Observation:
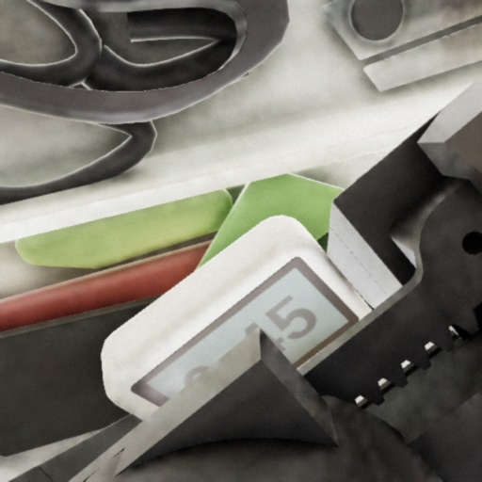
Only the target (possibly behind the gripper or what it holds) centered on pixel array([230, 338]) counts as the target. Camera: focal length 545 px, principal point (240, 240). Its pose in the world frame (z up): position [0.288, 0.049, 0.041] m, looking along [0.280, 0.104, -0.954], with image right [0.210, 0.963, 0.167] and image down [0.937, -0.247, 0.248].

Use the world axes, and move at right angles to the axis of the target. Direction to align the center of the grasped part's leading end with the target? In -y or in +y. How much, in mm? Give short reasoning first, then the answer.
Move right ≈ -3.7 mm, along [-0.12, 0.99, 0.00]
Move away from the camera ≈ 14.1 mm, along [0.99, 0.12, 0.00]
y: -3.7 × 0.99 + 14.1 × 0.12 = -2.0 mm
Final answer: -y, 2.0 mm
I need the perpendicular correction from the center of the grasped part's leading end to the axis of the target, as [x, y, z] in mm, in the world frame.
[14.4, -2.0, 0.0]
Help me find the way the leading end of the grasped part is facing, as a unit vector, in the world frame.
[-0.24, -0.06, -0.97]
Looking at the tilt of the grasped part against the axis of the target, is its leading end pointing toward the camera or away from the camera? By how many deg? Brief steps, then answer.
Leading end at (236, 322)
10 mm back along its center line: (245, 341)
If it were straight, that would be at (241, 335)
The difference has a component of 7.5 px away from the camera
At about 3.02 px/mm, that's 7.5 / 3.02 = 2.5 mm
Its rear end leans asin(2.5 / 10) = 14° that way, so its leading end points toward the camera
Final answer: toward, 14 degrees
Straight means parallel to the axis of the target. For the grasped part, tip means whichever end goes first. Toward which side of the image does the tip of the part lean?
Left
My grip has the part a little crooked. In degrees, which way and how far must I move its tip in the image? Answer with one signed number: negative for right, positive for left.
-2°
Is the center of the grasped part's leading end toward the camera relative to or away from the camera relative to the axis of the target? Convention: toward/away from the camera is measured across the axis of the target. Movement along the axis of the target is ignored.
toward
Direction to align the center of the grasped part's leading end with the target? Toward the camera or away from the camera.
away
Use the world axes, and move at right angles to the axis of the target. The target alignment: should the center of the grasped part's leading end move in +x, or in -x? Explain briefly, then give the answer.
Move right ≈ -3.7 mm, along [-0.12, 0.99, 0.00]
Move away from the camera ≈ 14.1 mm, along [0.99, 0.12, 0.00]
x: -3.7 × -0.12 + 14.1 × 0.99 = 14.4 mm
Final answer: +x
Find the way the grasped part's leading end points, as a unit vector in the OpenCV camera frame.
[-0.27, -0.45, 0.85]
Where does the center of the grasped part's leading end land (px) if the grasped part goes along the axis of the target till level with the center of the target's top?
(227, 300)
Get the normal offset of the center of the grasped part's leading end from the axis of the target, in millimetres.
14.6 mm
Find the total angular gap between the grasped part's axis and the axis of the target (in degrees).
14 degrees
